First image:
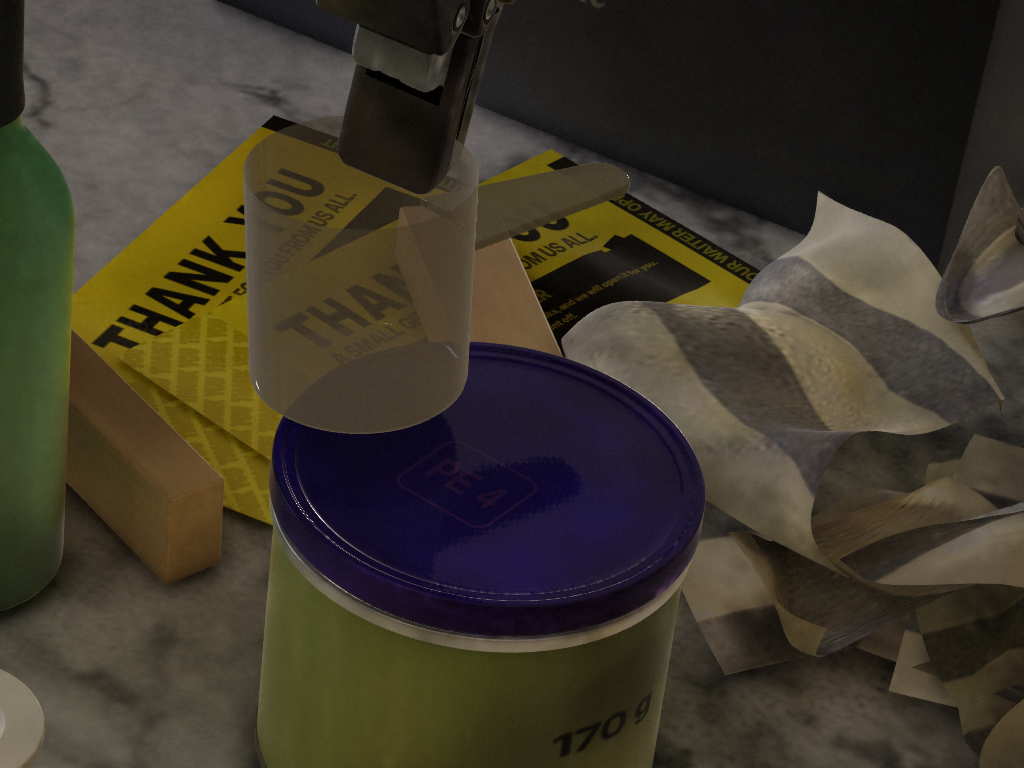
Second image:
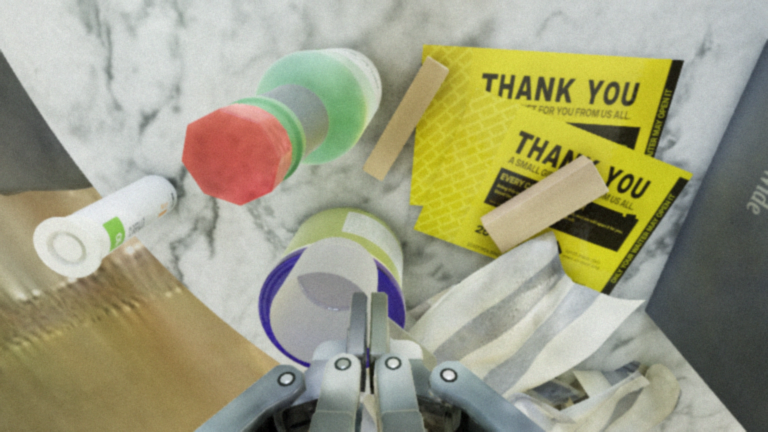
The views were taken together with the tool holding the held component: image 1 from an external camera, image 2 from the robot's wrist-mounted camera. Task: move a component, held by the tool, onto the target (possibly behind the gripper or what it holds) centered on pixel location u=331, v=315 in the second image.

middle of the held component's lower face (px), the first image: (358, 379)
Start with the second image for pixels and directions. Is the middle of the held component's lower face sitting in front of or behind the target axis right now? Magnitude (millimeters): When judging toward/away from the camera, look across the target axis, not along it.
32.2 mm in front
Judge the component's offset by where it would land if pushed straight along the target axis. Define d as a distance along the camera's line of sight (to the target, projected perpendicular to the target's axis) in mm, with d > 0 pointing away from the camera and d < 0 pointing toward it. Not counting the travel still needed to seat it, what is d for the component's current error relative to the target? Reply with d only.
-32.2
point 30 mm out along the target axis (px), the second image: (321, 350)
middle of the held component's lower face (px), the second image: (337, 273)
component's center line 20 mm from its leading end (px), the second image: (332, 290)
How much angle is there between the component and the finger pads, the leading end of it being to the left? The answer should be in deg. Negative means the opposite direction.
-3
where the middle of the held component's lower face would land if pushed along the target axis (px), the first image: (355, 405)
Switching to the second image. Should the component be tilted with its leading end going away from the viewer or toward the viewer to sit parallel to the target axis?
toward
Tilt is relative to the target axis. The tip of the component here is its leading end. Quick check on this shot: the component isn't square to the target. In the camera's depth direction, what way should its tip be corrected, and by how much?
Toward the camera, 5°
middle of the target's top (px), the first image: (489, 469)
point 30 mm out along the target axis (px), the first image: (506, 345)
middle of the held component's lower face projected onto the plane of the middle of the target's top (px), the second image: (339, 267)
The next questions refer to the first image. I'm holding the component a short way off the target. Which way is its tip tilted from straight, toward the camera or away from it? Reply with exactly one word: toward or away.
toward
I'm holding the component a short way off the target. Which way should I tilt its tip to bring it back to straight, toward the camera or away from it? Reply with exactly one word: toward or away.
away
